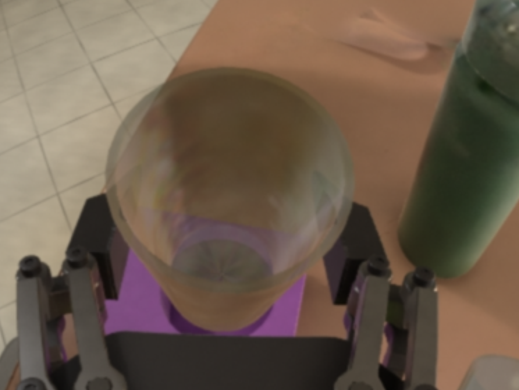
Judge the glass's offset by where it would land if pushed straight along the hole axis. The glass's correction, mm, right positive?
-3.6 mm

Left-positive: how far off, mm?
-3.6 mm

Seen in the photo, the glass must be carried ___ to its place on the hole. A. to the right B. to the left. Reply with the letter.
B

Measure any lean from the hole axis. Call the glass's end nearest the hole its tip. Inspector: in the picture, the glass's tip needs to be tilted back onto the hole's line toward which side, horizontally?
Right

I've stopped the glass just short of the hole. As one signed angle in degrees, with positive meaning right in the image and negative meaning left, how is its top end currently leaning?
3°

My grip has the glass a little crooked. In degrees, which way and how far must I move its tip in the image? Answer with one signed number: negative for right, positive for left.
-3°

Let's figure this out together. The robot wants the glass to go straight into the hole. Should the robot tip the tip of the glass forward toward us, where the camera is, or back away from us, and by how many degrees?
Forward toward us, 14 degrees.

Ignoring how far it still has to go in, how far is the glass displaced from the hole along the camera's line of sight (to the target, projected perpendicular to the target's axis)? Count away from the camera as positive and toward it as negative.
+2.1 mm

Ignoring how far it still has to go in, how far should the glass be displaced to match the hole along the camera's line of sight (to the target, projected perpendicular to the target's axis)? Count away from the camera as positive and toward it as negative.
-2.1 mm
